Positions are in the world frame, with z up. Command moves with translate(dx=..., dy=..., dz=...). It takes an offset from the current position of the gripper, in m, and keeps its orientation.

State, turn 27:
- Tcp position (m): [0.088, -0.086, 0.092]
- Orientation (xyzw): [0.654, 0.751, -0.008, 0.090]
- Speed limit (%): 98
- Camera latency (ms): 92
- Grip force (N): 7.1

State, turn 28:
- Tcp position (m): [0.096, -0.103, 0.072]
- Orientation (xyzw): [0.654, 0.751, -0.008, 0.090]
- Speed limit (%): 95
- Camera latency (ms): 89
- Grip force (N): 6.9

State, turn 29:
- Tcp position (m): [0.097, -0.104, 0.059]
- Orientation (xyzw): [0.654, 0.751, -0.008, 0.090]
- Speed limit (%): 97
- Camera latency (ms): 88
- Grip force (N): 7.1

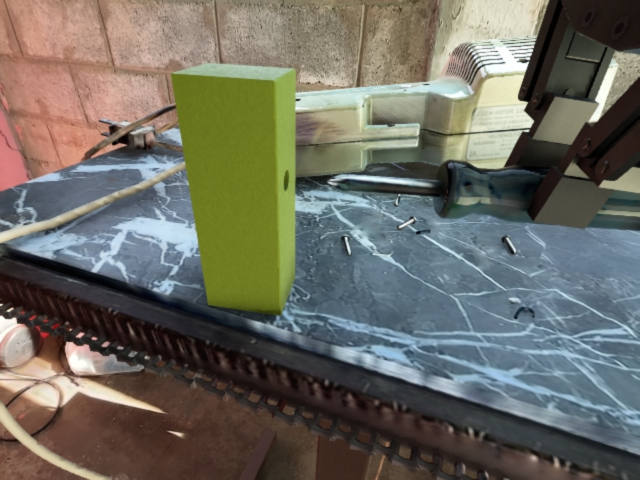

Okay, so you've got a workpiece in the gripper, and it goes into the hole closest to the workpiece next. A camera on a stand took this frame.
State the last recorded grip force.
7.1 N
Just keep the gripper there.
translate(dx=0.000, dy=0.000, dz=0.000)
